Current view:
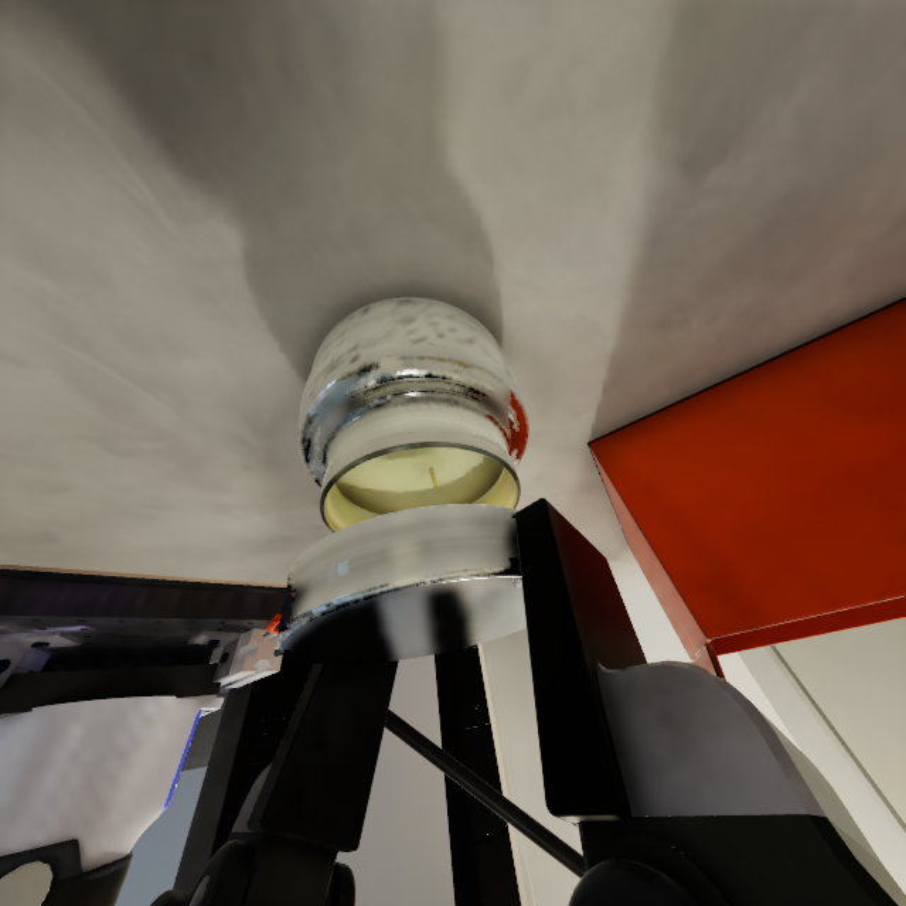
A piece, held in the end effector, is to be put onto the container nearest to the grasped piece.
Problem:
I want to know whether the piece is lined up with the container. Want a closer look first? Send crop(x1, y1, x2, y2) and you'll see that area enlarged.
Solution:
crop(230, 340, 590, 700)
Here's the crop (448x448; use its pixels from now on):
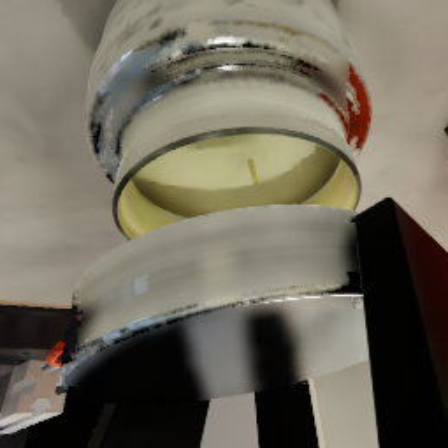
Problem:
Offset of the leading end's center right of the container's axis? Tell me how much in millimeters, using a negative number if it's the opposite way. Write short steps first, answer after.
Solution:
Leading end at x=248, y=290, container at x=243, y=215
Gap along the axis ≈ 18.9 mm
Pushed straight on, it lands at x=241, y=210
Its miss has a component of 1.4 px left
Scale that way ≈ 4.21 px/mm
Offset = 1.4 / 4.21 = 0.3 mm
=> -0.3
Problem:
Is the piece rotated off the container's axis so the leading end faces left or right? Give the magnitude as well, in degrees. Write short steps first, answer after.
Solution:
Leading end at x=248, y=290
10 mm back along its center line: x=254, y=344
If it were straight, that would be at x=253, y=344
The difference has a component of 1.7 px right
At about 5.45 px/mm, that's 1.7 / 5.45 = 0.3 mm
Its back end leans asin(0.3 / 10) = 2° that way, so its leading end points left
=> 2 degrees left
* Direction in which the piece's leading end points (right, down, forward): [-0.17, -0.73, 0.66]
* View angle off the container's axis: 59 degrees
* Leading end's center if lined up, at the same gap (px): x=250, y=294
